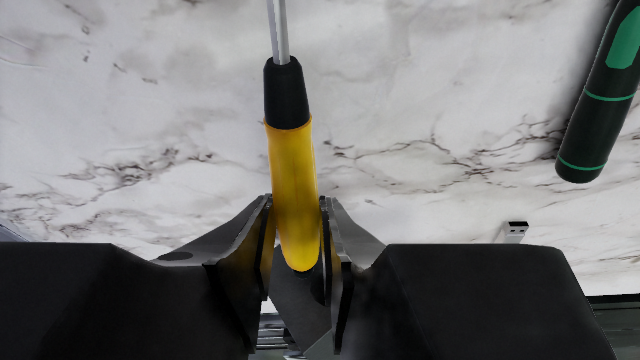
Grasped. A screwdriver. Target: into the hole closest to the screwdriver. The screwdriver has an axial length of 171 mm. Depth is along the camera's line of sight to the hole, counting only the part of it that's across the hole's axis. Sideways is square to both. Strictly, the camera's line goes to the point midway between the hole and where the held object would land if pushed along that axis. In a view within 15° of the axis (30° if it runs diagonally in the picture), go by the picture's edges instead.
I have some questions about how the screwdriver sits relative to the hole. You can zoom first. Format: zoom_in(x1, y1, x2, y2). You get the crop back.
zoom_in(200, 150, 410, 360)
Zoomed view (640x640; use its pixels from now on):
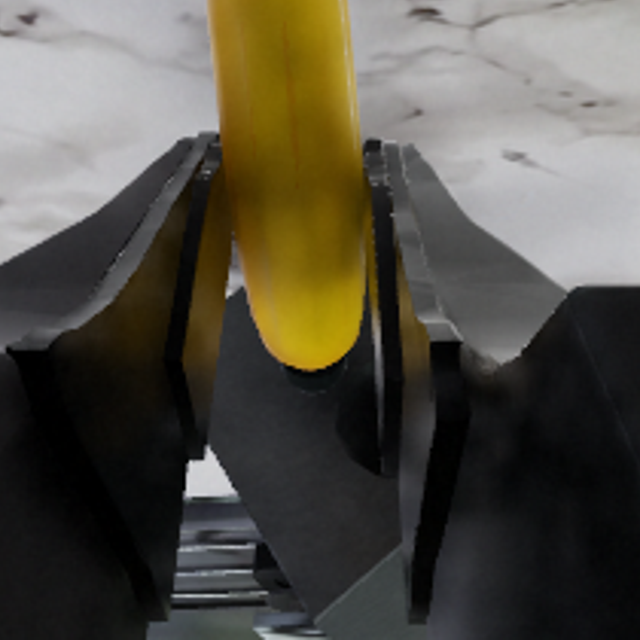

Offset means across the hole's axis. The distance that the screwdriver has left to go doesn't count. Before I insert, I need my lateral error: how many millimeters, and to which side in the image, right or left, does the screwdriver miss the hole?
9 mm, left

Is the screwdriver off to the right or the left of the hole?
It's off to the left.

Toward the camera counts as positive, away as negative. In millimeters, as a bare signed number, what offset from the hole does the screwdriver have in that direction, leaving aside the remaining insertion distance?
-15

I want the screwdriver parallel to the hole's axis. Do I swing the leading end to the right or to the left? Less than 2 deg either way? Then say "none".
right

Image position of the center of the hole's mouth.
(398, 410)

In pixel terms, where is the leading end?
(315, 372)

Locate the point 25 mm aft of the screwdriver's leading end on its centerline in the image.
(307, 296)

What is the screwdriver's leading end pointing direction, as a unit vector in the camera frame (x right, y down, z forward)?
[0.02, 0.71, 0.70]

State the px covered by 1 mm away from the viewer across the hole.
5.1

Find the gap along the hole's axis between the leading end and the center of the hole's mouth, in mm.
3 mm

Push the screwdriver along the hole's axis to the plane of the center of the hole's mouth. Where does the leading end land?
(320, 380)
